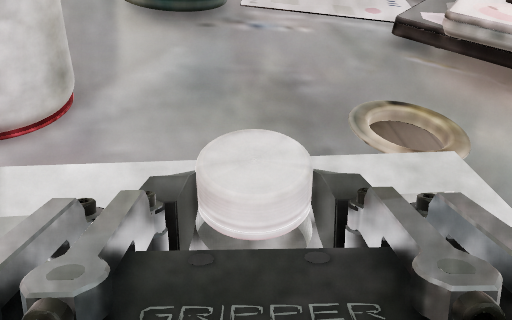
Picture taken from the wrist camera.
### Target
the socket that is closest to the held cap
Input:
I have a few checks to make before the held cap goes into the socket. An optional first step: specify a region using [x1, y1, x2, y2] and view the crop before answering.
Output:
[150, 110, 360, 320]
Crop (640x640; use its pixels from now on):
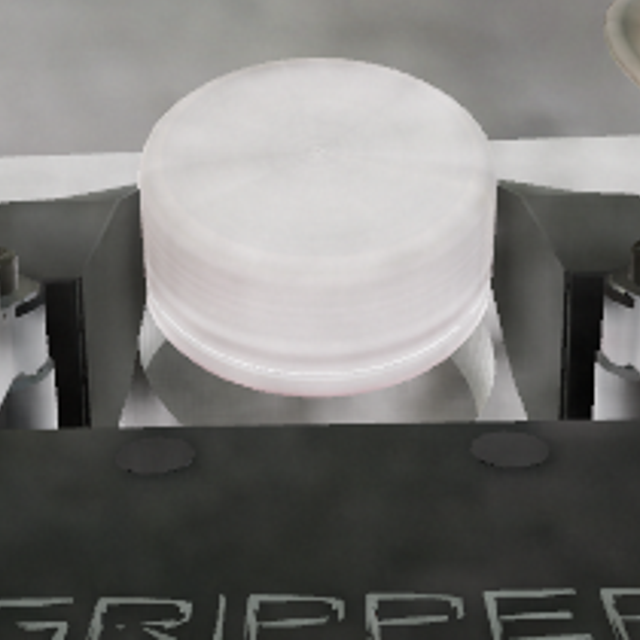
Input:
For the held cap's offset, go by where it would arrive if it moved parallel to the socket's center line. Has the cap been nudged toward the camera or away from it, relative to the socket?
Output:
Away from it
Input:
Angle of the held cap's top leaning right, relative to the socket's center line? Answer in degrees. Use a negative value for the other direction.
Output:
-5.0
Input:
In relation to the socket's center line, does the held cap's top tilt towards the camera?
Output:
yes
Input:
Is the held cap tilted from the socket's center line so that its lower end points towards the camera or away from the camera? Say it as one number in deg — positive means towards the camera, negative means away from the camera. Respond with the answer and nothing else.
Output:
-4.1
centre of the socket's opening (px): (318, 340)
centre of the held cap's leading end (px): (317, 268)
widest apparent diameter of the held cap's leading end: 347 px
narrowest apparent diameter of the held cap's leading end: 239 px
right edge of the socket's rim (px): (494, 363)
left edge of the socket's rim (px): (142, 317)
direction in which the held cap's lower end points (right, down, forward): [0.00, 0.78, 0.62]
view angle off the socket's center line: 47.5°
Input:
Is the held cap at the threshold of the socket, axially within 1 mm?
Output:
no
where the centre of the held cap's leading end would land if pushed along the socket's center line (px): (312, 308)
